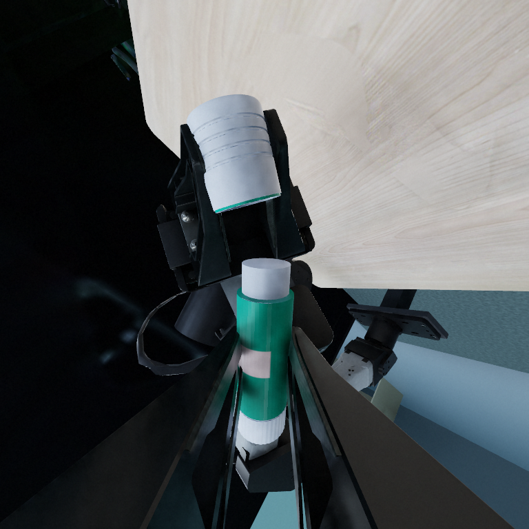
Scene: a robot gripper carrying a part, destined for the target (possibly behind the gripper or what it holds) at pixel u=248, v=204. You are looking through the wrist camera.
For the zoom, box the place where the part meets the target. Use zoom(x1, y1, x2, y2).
zoom(130, 120, 440, 430)
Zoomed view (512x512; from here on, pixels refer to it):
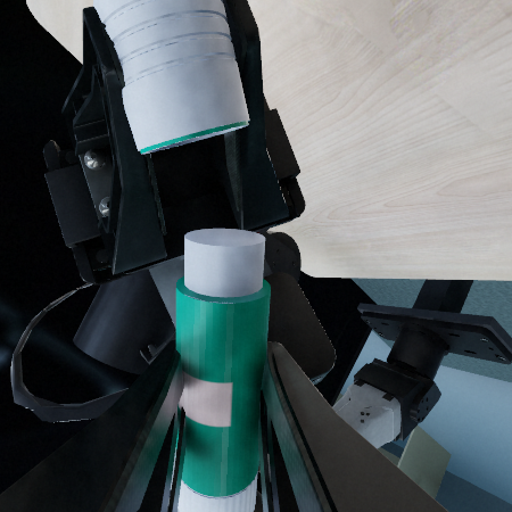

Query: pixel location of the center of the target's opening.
[195, 139]

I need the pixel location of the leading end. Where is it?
[225, 236]

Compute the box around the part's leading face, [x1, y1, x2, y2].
[184, 228, 265, 246]

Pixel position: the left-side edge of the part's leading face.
[184, 235]

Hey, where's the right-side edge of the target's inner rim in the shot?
[242, 126]

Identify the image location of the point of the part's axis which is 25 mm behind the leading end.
[221, 329]

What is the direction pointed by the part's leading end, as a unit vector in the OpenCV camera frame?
[0.03, -0.97, -0.23]

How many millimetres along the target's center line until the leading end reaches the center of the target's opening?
23.9 mm

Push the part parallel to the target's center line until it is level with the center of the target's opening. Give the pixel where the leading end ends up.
[199, 139]

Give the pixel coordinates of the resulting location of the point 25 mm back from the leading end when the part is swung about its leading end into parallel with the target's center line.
[248, 324]

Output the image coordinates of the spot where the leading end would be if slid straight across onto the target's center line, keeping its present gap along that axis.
[222, 242]

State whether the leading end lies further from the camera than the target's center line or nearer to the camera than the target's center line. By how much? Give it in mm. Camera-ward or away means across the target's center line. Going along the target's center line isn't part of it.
Can't tell exactly from this view: somewhere between 3.0 mm nearer and 27.0 mm further. A closer look or another angle would help.
